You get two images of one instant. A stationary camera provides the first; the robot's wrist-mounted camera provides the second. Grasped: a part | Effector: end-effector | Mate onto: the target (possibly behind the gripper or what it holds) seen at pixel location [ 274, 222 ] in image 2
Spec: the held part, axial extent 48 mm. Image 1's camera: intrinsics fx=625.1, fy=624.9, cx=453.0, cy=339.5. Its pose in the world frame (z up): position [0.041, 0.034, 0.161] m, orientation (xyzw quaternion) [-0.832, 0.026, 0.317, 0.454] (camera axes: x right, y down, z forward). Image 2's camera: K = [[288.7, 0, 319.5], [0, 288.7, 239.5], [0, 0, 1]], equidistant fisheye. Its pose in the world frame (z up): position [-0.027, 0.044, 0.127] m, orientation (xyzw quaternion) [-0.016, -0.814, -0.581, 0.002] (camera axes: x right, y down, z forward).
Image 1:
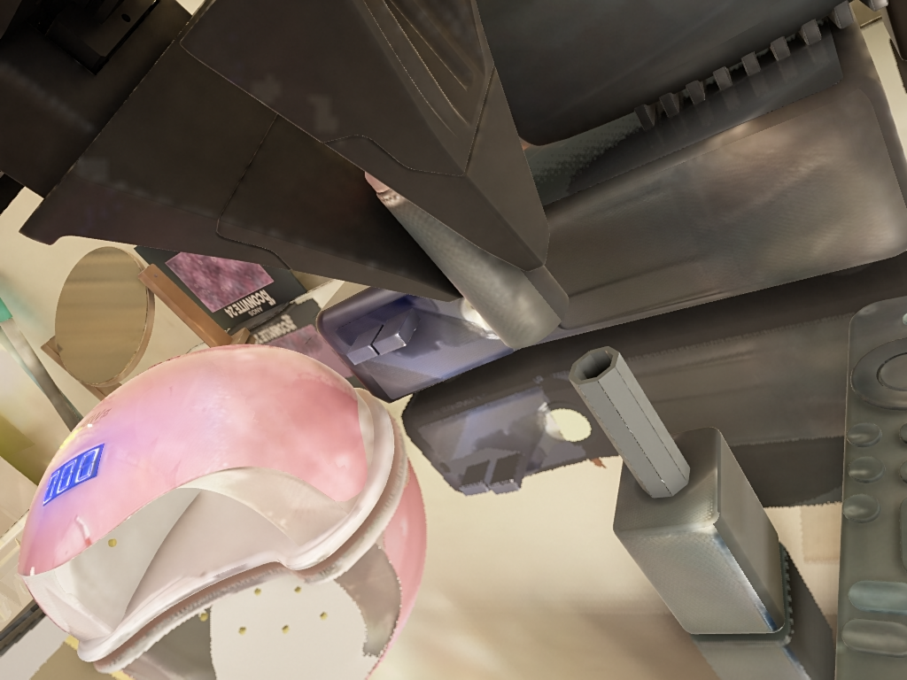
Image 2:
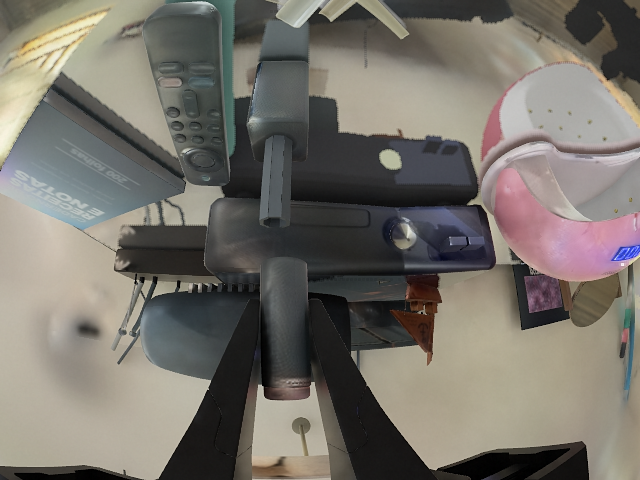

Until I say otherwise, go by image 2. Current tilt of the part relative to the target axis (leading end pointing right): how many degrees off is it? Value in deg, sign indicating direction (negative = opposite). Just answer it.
-1
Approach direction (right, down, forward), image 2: [-0.02, -0.95, 0.32]
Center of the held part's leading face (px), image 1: [534, 318]
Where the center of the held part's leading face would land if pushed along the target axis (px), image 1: [574, 378]
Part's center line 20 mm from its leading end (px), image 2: [284, 319]
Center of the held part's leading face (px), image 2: [283, 265]
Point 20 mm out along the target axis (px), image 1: [550, 298]

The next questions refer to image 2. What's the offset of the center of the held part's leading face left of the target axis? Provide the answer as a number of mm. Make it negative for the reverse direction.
-3.8

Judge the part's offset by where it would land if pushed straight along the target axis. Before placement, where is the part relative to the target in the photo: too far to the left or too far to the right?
It's too far to the right.
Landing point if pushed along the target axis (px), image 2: [284, 219]

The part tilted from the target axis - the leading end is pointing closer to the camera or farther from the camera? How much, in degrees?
8 degrees farther

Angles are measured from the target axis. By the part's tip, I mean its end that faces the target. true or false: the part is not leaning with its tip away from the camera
false
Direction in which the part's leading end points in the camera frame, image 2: [-0.06, -0.90, 0.44]
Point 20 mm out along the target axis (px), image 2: [273, 272]
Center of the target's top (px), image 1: [593, 365]
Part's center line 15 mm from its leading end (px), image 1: [494, 270]

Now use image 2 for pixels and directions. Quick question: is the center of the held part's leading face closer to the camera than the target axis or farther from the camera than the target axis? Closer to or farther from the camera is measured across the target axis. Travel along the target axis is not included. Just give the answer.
Closer

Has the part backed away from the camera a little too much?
No
